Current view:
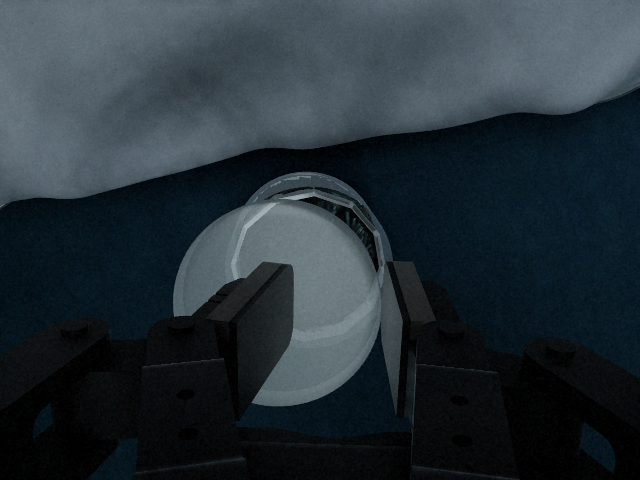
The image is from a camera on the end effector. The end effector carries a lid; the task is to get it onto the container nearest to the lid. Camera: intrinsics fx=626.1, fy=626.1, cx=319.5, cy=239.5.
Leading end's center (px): (280, 296)
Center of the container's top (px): (309, 268)
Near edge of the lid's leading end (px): (276, 198)
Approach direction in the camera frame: [-0.05, -0.23, 0.97]
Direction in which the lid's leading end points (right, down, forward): [0.02, -0.12, 0.99]
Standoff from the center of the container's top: 20.5 mm
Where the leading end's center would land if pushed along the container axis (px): (281, 275)
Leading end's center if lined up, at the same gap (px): (312, 289)

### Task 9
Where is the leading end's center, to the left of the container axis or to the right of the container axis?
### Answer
Left

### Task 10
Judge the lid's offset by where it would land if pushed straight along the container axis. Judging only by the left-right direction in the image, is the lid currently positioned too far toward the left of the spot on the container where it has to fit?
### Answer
Yes

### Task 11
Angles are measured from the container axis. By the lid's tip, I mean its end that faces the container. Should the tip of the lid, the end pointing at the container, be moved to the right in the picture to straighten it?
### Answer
No

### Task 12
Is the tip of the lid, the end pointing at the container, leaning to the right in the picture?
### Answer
Yes

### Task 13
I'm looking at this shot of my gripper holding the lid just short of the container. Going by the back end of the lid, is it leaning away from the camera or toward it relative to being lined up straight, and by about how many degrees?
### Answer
Toward the camera, 7°

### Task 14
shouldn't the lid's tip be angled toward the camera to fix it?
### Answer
yes

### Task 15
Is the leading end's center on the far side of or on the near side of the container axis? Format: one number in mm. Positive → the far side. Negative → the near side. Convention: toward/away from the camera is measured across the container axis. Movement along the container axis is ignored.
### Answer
1.6

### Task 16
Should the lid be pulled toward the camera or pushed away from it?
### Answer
pulled
